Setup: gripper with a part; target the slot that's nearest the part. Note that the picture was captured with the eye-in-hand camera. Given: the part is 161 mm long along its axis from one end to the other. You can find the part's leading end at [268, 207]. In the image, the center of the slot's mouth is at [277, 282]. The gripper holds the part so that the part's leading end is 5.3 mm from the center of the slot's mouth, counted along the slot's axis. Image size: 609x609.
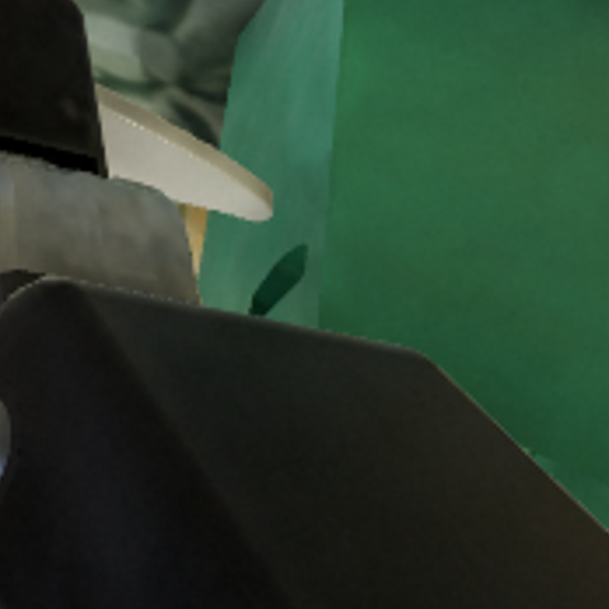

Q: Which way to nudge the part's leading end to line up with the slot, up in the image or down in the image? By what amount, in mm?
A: Down, 6.7 mm
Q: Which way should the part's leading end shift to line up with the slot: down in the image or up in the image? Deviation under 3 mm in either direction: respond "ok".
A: Down
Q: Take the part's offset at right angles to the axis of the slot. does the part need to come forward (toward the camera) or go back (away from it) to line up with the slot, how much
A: back, 5.8 mm
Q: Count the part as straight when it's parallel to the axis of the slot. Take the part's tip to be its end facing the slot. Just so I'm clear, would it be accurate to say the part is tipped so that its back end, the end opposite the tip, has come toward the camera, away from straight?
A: Yes
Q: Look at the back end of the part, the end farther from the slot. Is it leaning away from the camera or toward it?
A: Toward it
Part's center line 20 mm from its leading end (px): [108, 131]
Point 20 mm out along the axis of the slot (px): [111, 206]
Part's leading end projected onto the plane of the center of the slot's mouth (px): [314, 228]
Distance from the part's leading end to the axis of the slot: 8.9 mm
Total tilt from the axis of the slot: 11 degrees
